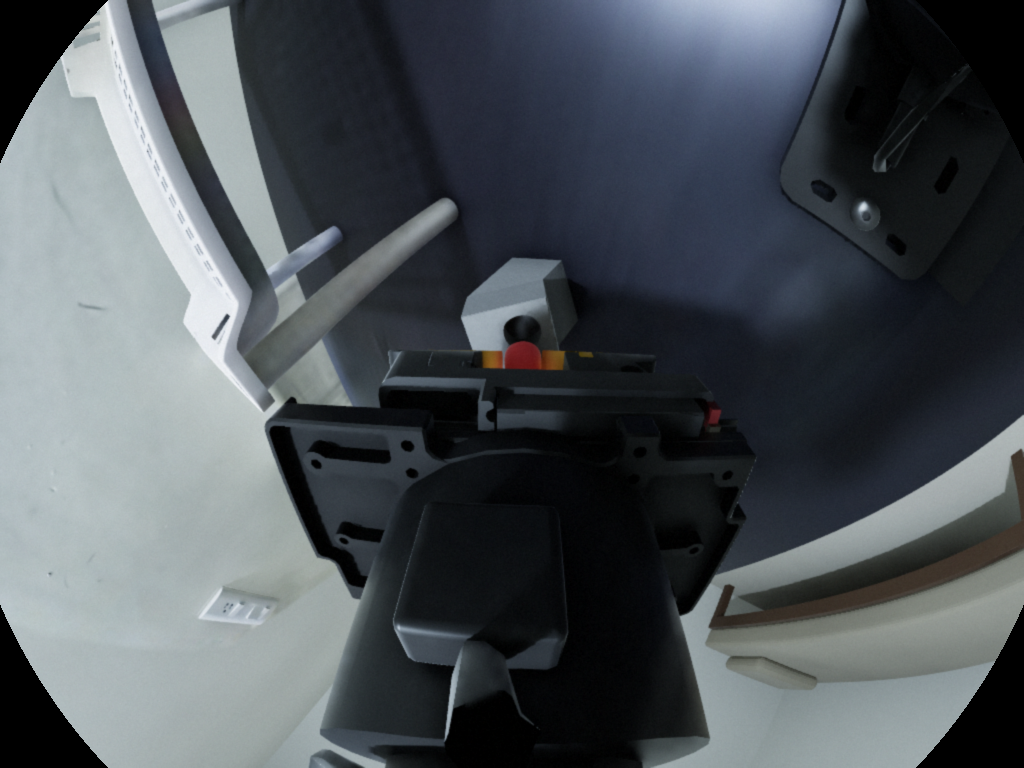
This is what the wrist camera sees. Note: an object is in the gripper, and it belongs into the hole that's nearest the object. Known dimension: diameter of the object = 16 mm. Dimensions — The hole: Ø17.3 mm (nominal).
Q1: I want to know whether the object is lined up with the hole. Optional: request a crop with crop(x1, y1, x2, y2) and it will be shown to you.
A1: crop(460, 280, 560, 380)
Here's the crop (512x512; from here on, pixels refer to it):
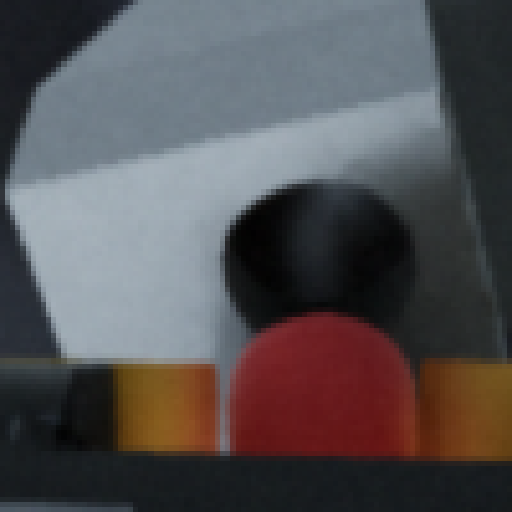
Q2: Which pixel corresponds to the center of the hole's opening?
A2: (319, 268)
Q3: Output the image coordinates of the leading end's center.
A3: (322, 392)
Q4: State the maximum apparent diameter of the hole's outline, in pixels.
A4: 196 px
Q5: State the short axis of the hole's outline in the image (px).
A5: 171 px
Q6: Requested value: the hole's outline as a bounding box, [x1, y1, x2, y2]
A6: [221, 180, 416, 352]
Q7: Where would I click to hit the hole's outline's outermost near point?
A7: (317, 178)
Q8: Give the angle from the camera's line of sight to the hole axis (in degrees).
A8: 27°
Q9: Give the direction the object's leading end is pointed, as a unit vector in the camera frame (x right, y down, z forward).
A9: [0.03, -0.57, 0.82]
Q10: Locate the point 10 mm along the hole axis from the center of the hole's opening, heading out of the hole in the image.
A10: (320, 322)
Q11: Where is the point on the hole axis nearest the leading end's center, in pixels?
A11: (320, 327)
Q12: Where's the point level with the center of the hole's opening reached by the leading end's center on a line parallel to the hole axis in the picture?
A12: (321, 330)
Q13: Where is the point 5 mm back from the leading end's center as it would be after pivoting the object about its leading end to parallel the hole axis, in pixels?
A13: (322, 422)
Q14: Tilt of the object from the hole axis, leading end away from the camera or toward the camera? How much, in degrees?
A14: 0°
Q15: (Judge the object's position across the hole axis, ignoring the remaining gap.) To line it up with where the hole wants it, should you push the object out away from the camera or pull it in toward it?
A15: Pull in
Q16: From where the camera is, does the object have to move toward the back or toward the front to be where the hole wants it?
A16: front
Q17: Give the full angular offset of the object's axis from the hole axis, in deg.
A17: 1°
